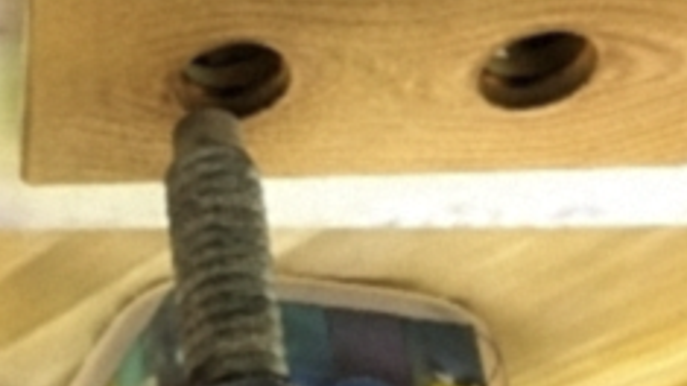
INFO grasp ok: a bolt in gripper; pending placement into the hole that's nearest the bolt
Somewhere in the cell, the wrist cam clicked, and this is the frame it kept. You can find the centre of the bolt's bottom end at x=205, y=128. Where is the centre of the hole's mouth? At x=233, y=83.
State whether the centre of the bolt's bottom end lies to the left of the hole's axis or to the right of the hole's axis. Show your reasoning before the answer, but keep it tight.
Leading end at x=205, y=128, hole at x=233, y=83
Gap along the axis ≈ 4.4 mm
Pushed straight in, it lands at x=202, y=101
Its miss has a component of 33.2 px to the left
Scale that way ≈ 8.39 px/mm
Offset = 33.2 / 8.39 = 4.0 mm
Answer: left
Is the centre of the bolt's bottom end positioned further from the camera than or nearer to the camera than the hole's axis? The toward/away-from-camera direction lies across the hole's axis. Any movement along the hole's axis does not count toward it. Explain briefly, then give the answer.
Leading end at x=205, y=128, hole at x=233, y=83
Gap along the axis ≈ 4.4 mm
Pushed straight in, it lands at x=202, y=101
Its miss has a component of 11.6 px further from the camera
Scale that way ≈ 5.3 px/mm
Offset = 11.6 / 5.3 = 2.2 mm
Answer: further
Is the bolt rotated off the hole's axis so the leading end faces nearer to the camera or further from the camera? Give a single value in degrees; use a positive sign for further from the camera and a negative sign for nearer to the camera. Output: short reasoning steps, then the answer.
If it were straight, the bolt would be seen about 51° from end-on
It's seen about 50° from end-on
Its rear end leans 51 - 50 = 1° nearer to the camera, so its leading end points further from the camera
Answer: 1
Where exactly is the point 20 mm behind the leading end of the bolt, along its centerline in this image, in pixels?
x=221, y=261
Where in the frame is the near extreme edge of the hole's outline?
x=228, y=46
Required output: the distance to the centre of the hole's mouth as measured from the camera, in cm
19.8 cm
